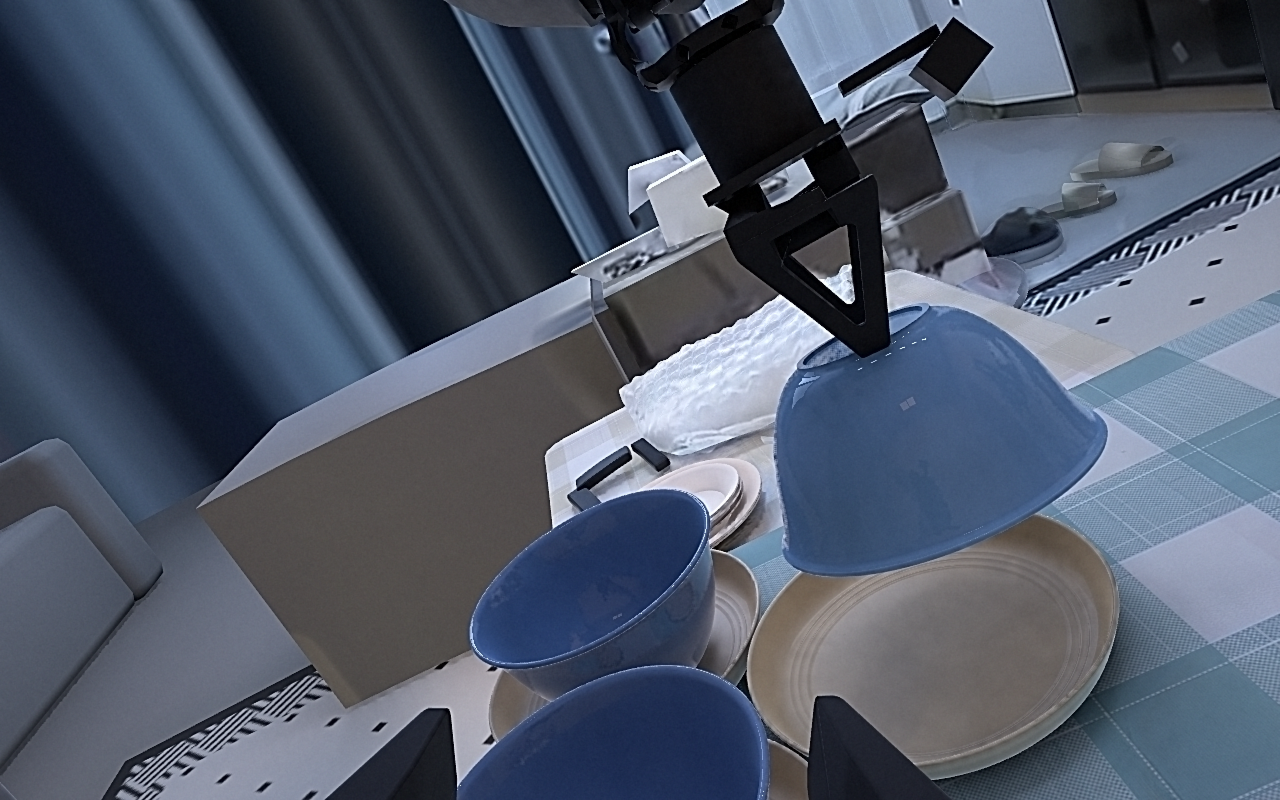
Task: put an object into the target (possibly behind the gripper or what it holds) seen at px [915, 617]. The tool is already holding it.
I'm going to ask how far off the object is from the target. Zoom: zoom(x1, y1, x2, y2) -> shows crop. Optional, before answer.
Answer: zoom(490, 10, 1280, 800)
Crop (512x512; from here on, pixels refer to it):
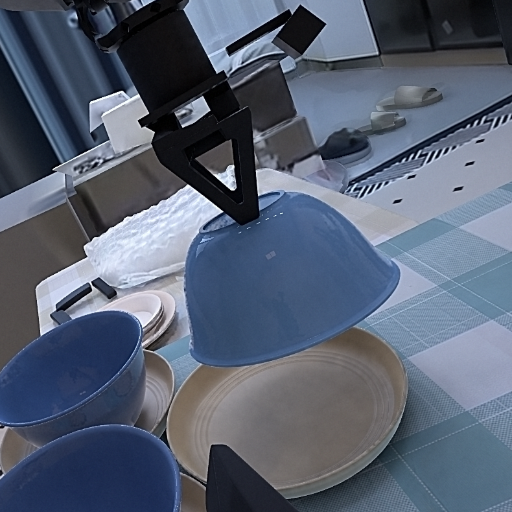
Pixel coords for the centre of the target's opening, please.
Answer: (275, 393)
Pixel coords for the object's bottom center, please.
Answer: (287, 308)
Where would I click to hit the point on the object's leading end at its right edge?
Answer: (394, 263)
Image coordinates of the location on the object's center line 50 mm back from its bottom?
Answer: (261, 253)
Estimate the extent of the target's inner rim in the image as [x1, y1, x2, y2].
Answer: [168, 322, 403, 488]
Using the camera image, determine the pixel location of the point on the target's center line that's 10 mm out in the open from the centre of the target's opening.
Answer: (271, 384)
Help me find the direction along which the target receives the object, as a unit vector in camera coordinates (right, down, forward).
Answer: [0.44, 0.84, 0.32]
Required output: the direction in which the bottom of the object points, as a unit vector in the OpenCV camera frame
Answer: [0.46, 0.88, 0.12]
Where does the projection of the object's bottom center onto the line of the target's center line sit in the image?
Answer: (246, 329)
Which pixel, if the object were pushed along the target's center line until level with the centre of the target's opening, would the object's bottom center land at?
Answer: (315, 373)
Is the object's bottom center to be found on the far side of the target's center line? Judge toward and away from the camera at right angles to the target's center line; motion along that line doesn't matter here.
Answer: Yes
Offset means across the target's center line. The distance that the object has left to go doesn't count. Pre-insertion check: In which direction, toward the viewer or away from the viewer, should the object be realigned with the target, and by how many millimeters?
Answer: Toward the viewer, 7.4 mm
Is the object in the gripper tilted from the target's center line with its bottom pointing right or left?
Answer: Right
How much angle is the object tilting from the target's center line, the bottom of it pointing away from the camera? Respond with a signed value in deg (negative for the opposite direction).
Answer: -11.1
